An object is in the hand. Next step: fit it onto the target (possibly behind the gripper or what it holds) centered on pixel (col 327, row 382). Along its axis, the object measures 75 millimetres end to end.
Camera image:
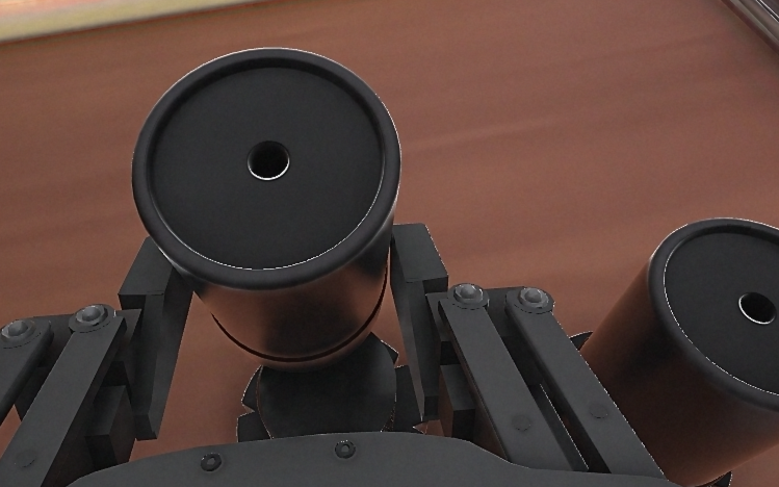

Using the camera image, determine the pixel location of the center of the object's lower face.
x=300, y=286
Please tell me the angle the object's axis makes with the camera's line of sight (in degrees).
15.4°
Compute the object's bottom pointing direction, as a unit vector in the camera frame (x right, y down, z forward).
[-0.02, 0.43, 0.90]
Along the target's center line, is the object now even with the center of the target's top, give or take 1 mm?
No
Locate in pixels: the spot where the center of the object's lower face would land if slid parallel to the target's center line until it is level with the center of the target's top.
x=304, y=303
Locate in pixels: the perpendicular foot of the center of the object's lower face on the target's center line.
x=324, y=368
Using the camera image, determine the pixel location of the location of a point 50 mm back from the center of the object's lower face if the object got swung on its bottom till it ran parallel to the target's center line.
x=275, y=165
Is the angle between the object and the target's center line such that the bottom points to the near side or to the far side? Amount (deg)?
Far side, 13.2°
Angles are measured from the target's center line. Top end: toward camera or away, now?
toward
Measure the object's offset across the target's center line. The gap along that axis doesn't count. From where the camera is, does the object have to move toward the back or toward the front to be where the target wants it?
front
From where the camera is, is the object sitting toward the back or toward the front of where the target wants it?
back
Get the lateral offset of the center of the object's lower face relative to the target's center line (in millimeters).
22.9 mm
